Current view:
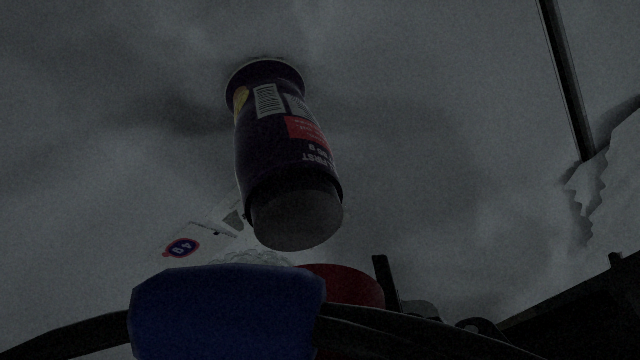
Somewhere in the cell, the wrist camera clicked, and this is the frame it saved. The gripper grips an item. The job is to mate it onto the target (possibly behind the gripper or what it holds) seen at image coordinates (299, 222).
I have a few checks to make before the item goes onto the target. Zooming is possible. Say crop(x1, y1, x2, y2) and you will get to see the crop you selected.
crop(180, 70, 470, 360)
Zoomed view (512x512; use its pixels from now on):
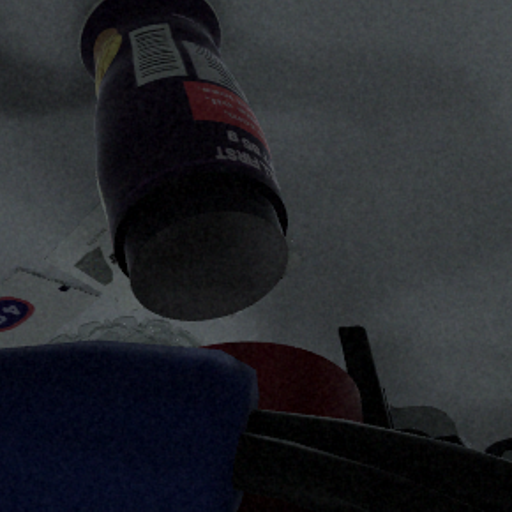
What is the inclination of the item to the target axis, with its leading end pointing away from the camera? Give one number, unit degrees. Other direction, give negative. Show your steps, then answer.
If it were straight, the item would be seen about 59° from end-on
It's seen about 58° from end-on
Its tail end leans 59 - 58 = 1° nearer to the camera, so its leading end points further from the camera
=> 1
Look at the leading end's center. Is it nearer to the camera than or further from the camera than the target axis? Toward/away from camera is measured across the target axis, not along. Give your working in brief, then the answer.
Leading end at [239, 414], target at [210, 269]
Gap along the axis ≈ 50.9 mm
Pushed straight on, it lands at [195, 238]
Its miss has a component of 33.8 px nearer to the camera
Scale that way ≈ 2.59 px/mm
Offset = 33.8 / 2.59 = 13.1 mm
=> Nearer
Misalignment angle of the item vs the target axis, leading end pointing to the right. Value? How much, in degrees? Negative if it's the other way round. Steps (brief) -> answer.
Leading end at [239, 414]
20 mm back along its center line: [244, 505]
If it were straight, that would be at [262, 503]
The difference has a component of 17.5 px to the left
At about 5.25 px/mm, that's 17.5 / 5.25 = 3.3 mm
Its tail end leans asin(3.3 / 20) = 9° that way, so its leading end points to the right
=> 9
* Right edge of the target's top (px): [288, 249]
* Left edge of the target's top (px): [131, 290]
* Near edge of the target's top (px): [196, 214]
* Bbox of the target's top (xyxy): [130, 211, 288, 321]
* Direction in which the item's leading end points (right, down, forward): [-0.06, -0.69, 0.72]
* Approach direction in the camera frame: [-0.22, -0.68, 0.70]
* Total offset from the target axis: 13.2 mm
